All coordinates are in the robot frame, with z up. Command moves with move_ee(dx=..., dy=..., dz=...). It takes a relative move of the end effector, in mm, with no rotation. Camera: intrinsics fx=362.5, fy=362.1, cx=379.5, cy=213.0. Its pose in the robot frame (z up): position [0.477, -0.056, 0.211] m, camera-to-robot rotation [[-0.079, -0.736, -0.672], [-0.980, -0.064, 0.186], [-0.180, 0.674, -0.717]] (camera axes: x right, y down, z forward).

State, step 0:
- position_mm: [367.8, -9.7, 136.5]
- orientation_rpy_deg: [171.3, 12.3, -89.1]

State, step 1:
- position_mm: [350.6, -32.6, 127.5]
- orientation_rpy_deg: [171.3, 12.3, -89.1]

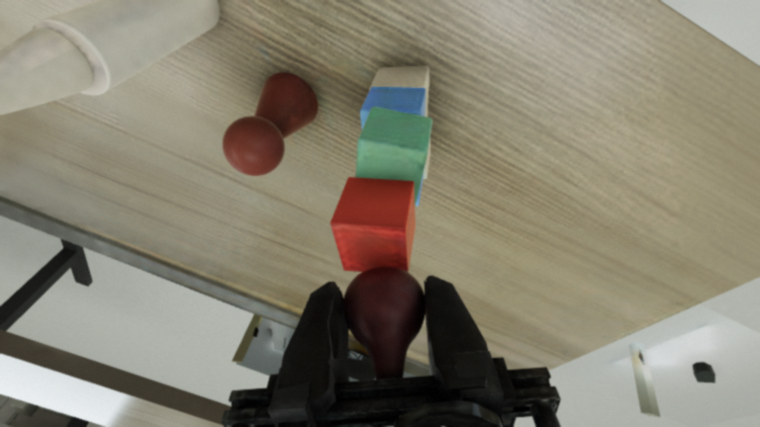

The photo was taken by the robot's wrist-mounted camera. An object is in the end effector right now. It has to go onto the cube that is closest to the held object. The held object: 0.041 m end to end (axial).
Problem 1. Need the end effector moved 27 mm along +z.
move_ee(dx=0.0, dy=0.0, dz=27.0)
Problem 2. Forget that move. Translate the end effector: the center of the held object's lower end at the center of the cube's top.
move_ee(dx=14.7, dy=5.2, dz=-6.1)
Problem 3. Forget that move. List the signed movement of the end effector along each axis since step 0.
[-17.2, -22.9, -9.0]
